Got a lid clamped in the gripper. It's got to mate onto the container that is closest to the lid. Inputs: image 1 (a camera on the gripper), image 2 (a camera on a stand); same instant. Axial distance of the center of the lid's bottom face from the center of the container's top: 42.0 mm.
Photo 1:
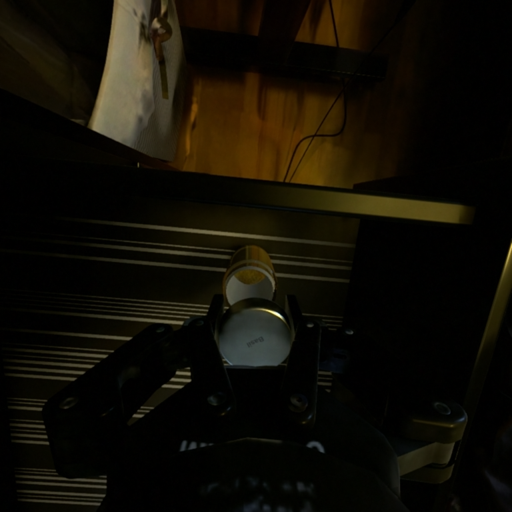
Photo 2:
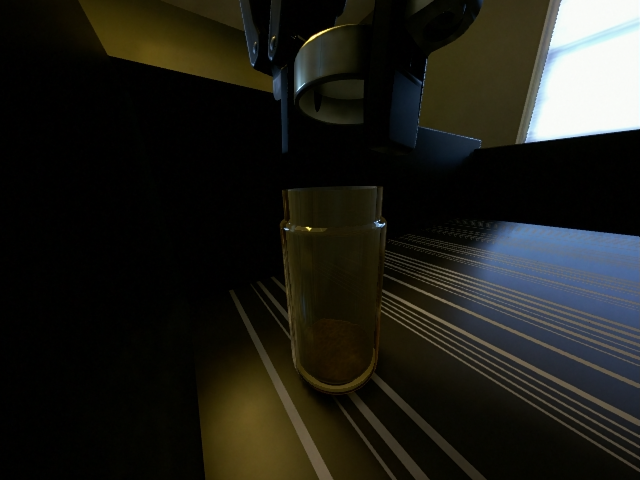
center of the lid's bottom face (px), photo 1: [254, 328]
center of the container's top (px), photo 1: [249, 287]
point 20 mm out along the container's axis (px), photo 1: [249, 296]
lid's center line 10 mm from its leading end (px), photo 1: [255, 338]
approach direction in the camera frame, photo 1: [-0.02, -0.20, 0.98]
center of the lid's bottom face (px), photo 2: [348, 108]
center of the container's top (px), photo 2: [332, 216]
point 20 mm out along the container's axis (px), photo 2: [331, 164]
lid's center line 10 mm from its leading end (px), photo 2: [350, 79]
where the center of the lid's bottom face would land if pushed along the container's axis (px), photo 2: [348, 211]
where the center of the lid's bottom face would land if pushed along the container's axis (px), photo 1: [254, 303]
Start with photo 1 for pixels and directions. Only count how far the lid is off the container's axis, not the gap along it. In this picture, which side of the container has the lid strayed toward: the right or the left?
It has strayed toward the right.
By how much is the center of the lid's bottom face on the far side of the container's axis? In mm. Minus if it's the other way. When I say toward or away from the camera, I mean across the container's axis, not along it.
13.5
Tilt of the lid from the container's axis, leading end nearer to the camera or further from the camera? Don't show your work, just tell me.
nearer
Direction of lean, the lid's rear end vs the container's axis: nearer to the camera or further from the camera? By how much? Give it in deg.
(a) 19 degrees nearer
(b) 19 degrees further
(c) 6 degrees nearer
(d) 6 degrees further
d
